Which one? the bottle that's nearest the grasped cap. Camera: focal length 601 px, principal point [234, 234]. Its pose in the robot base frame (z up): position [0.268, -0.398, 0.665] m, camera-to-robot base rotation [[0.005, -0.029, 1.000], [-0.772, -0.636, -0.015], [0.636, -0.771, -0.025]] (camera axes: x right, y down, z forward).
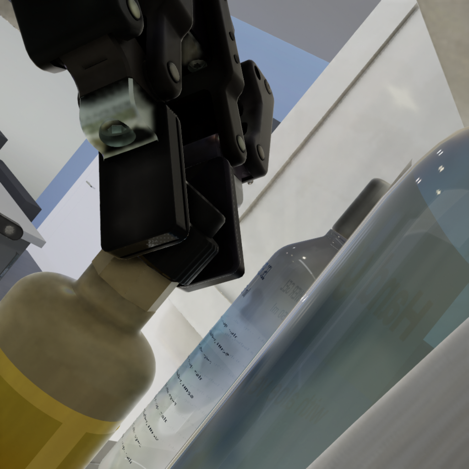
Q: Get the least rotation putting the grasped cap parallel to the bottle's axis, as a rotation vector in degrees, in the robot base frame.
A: [-3, 1, 0]

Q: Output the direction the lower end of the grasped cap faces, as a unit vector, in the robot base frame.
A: [0.02, 0.05, -1.00]

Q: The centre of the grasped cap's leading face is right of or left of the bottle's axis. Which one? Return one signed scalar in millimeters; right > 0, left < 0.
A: -1

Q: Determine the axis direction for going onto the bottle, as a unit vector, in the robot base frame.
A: [0.00, 0.00, -1.00]

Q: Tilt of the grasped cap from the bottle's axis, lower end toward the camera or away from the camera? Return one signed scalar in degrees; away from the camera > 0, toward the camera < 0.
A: 1.2

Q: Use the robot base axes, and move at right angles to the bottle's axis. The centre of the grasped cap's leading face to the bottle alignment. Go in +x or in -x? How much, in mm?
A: +x, 1 mm
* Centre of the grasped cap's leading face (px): [150, 251]
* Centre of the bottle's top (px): [148, 257]
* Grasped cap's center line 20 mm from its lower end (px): [200, 197]
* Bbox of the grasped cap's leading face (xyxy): [111, 217, 187, 286]
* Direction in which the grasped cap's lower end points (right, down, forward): [-0.68, 0.73, 0.04]
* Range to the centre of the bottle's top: 16.6 cm
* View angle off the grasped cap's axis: 81.0°
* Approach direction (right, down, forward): [-0.64, 0.77, 0.03]
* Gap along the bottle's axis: 2 mm
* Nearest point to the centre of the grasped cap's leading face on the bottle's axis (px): [152, 252]
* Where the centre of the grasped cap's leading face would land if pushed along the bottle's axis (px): [146, 256]
